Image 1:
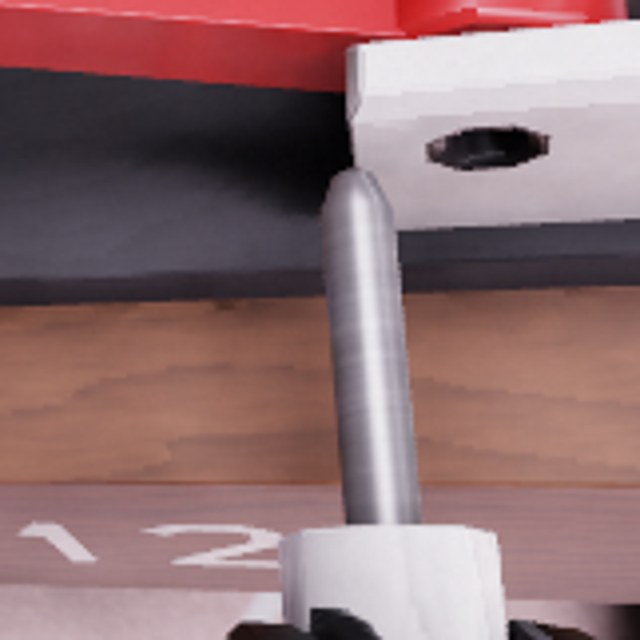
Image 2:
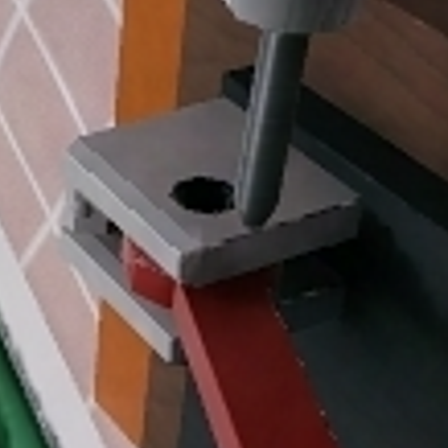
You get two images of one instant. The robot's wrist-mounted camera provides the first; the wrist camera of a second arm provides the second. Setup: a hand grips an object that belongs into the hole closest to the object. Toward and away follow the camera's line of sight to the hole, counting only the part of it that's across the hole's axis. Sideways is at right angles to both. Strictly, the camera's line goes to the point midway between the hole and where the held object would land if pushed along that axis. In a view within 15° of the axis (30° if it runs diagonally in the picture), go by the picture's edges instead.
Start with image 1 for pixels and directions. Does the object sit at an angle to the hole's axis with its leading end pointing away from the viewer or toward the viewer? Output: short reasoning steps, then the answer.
If it were straight, the object would be seen about 68° from end-on
It's seen about 73° from end-on
Its rear end leans 73 - 68 = 5° away from the viewer, so its leading end points toward the viewer
So: Toward
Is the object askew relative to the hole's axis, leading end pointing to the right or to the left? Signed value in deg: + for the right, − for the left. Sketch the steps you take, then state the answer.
Leading end at (352, 172)
30 mm back along its center line: (389, 592)
If it were straight, that would be at (367, 588)
The difference has a component of 20.5 px to the right
At about 15.84 px/mm, that's 20.5 / 15.84 = 1.3 mm
Its rear end leans asin(1.3 / 30) = 2° that way, so its leading end points to the left
So: -2
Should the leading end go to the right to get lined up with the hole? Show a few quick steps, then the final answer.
Leading end at (352, 172), hole at (486, 148)
Gap along the axis ≈ 1.4 mm
Pushed straight in, it lands at (351, 155)
Its miss has a component of 135.2 px to the left
Scale that way ≈ 14.98 px/mm
Offset = 135.2 / 14.98 = 9.0 mm
So: Yes
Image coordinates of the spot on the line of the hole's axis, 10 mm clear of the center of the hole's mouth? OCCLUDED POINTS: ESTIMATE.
(495, 281)
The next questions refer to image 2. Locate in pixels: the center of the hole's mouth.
(206, 195)
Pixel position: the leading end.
(251, 224)
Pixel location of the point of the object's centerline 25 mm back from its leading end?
(288, 20)
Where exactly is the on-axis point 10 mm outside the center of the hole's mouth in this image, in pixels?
(214, 123)
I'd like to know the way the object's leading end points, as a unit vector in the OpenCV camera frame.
[-0.02, 0.86, 0.51]
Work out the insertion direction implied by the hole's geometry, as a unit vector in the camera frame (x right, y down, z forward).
[0.04, 0.82, 0.57]
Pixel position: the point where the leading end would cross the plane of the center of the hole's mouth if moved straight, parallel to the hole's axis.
(249, 234)
